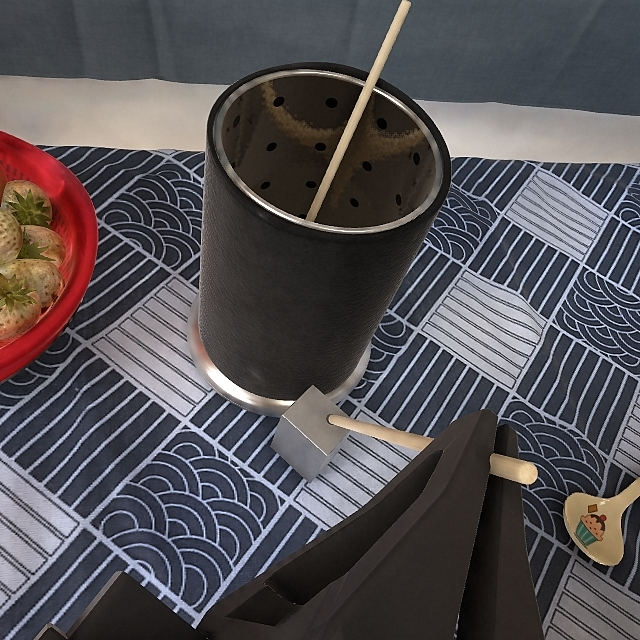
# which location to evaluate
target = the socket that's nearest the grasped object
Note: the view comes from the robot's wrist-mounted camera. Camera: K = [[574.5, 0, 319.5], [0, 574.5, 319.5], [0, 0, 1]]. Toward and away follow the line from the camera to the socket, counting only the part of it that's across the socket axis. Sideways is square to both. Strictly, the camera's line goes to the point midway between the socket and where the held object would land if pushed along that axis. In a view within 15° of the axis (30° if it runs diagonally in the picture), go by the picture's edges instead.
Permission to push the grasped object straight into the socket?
No. Swing the grasped object's tail end 11 deg left and 22 deg farther from the camera, pivoting on its leading end. Then guide it straight in.
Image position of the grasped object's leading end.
(332, 419)
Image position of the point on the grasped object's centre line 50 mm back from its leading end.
(354, 425)
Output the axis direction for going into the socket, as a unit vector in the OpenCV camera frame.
[-0.19, 0.52, 0.83]
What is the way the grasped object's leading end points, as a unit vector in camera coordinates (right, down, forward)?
[-0.17, 0.11, 0.98]
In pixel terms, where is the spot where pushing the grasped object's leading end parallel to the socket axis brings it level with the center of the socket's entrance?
(332, 419)
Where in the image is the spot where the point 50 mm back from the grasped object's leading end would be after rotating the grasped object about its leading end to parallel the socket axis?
(355, 377)
